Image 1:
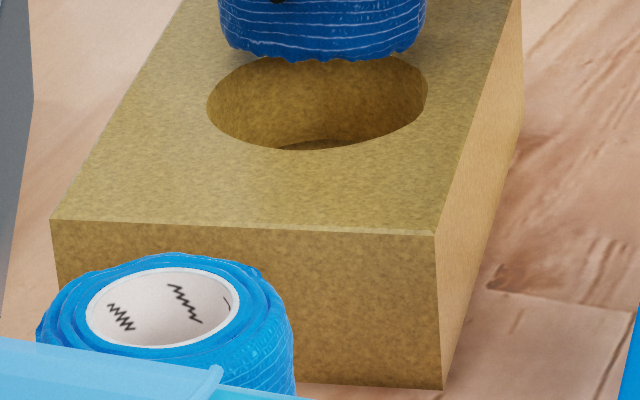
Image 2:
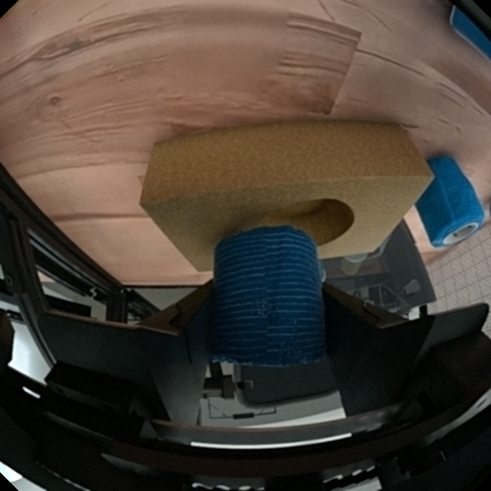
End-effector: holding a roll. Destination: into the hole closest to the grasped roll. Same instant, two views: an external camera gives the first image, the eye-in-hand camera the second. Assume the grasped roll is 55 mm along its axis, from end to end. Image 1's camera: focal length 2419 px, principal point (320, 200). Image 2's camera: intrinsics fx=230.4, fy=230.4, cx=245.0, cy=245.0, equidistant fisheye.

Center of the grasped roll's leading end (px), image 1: (326, 32)
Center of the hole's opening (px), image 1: (319, 96)
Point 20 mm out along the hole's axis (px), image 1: (312, 16)
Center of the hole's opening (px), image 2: (305, 229)
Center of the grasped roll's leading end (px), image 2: (264, 247)
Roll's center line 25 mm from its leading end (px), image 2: (266, 297)
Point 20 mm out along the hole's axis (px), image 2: (313, 267)
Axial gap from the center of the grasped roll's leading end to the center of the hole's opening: 6.0 mm
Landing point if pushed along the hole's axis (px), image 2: (263, 236)
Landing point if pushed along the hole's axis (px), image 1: (327, 55)

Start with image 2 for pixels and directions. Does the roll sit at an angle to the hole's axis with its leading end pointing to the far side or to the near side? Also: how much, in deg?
Far side, 1°

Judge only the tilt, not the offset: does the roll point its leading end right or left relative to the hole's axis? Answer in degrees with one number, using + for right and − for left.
4

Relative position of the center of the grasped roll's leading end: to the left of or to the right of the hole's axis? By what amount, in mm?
Left, 21.1 mm

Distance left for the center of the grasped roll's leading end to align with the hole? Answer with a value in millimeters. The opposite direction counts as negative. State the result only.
-21.1

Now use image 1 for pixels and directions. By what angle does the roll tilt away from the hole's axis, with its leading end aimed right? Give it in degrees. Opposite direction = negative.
-2

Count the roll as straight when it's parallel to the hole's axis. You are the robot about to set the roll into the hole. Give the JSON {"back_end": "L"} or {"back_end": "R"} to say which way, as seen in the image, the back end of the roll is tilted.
{"back_end": "R"}

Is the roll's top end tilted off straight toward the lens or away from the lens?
Away from the lens, 4 degrees.
